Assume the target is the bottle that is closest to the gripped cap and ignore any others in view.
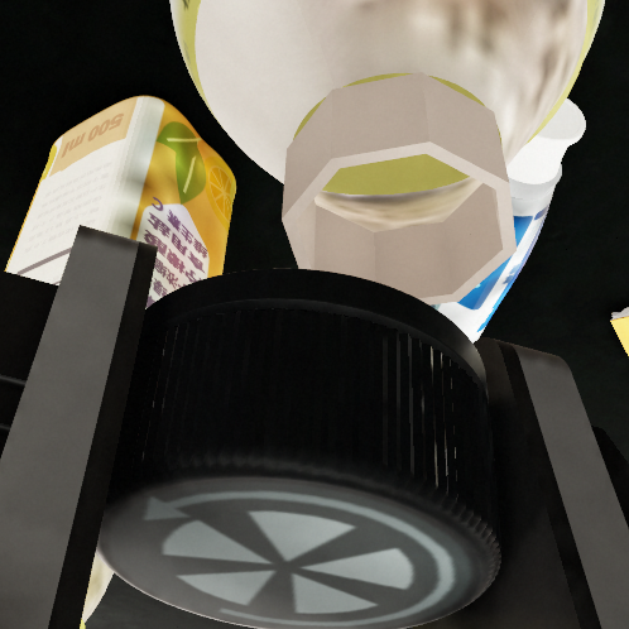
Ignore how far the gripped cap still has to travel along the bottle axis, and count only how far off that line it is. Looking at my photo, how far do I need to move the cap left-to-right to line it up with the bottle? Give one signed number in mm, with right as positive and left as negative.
+9.9 mm

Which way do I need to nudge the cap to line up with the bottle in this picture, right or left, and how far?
Right, 9.9 mm

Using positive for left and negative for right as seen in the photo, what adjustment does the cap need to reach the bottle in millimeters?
-9.9 mm

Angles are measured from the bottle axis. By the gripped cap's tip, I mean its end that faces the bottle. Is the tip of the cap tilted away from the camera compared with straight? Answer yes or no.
no

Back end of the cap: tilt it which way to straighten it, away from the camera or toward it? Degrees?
Toward the camera, 4°

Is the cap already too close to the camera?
Yes

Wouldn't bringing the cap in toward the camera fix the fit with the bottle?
No

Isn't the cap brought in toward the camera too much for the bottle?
Yes

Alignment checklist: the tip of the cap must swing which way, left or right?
left

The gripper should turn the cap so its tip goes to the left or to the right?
So the tip goes to the left.

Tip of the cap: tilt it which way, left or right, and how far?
2° to the left
